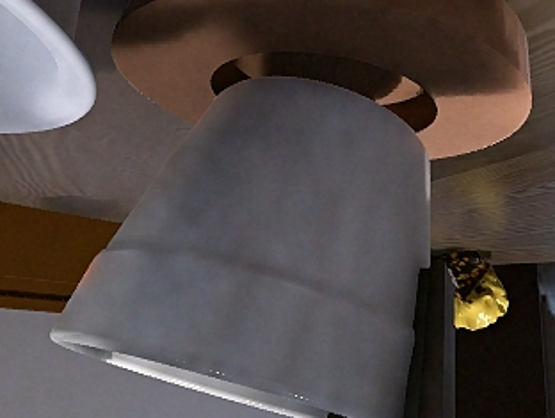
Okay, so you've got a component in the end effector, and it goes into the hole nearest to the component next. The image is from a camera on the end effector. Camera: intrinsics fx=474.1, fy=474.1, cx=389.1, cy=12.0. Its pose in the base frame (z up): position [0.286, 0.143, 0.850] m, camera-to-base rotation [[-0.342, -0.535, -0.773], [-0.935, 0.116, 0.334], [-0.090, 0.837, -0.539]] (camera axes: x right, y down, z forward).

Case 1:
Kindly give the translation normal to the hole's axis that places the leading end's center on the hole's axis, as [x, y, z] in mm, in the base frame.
[-3.4, 2.8, 0.0]
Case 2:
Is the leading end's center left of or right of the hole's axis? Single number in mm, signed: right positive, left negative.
0.7
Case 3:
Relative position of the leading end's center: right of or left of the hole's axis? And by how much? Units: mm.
0.7 mm right
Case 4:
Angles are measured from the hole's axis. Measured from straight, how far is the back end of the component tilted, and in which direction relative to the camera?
9.6°, toward the camera
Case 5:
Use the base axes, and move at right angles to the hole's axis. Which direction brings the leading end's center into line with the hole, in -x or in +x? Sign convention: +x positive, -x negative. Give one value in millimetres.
-3.4
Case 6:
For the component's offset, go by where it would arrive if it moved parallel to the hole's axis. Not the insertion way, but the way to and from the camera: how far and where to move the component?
4.4 mm farther from the camera
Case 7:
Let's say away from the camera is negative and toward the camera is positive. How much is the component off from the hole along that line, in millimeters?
+4.4 mm
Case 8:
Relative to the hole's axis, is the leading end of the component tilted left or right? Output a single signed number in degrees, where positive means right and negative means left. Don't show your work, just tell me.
8.2
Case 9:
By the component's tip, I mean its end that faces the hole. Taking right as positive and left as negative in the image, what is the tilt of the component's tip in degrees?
8.2°
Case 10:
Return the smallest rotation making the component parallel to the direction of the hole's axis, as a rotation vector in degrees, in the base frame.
[2, -12, 0]
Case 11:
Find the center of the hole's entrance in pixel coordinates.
(325, 105)
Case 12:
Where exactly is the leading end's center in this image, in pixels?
(321, 139)
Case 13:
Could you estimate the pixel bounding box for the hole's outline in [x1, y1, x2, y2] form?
[211, 52, 437, 141]
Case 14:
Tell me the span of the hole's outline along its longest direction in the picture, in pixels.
229
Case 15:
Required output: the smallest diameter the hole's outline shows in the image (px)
84
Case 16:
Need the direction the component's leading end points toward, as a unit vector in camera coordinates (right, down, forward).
[0.20, -0.71, 0.68]
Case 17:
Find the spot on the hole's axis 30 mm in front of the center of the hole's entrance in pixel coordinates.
(309, 195)
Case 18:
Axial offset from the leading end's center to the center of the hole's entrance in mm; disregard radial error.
13.3 mm
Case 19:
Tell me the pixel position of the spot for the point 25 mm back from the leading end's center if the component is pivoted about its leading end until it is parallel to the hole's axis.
(307, 222)
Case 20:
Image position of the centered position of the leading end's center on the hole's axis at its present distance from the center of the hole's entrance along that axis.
(318, 142)
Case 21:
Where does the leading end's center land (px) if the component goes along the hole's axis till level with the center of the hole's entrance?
(328, 100)
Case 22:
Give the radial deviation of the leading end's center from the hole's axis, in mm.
4.5
